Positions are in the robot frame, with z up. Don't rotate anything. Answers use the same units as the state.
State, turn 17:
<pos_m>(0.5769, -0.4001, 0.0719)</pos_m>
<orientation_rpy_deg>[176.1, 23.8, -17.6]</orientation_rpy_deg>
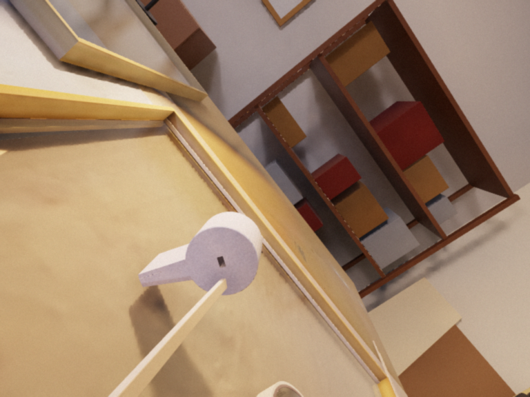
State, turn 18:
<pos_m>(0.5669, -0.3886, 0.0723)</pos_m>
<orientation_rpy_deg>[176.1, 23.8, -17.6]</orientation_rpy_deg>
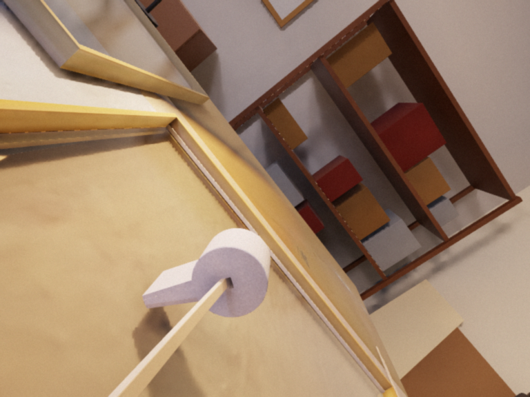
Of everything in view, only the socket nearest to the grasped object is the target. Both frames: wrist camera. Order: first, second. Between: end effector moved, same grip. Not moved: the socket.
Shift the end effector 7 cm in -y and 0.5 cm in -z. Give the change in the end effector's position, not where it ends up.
(0.0000, -0.0700, -0.0050)
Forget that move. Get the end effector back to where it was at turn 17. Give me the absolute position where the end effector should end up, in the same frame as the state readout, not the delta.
(0.5769, -0.4001, 0.0719)
